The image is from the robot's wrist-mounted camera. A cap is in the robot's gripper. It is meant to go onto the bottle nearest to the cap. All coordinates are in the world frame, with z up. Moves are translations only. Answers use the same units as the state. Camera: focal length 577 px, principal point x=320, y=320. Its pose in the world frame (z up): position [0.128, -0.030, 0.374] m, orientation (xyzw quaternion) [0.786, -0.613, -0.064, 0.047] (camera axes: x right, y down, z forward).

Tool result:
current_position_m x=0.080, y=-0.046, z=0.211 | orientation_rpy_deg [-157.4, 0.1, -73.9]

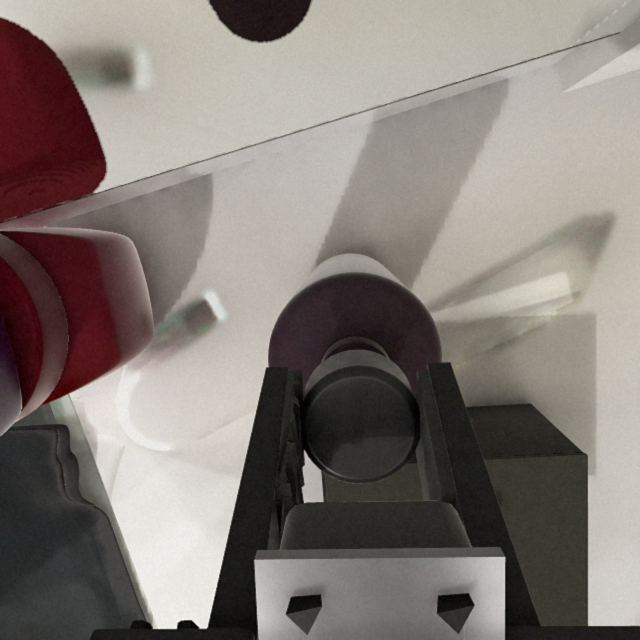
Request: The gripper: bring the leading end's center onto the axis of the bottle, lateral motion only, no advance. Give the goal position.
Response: x=0.082, y=-0.045, z=0.211
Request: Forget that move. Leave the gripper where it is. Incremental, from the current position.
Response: x=0.000, y=0.000, z=0.000
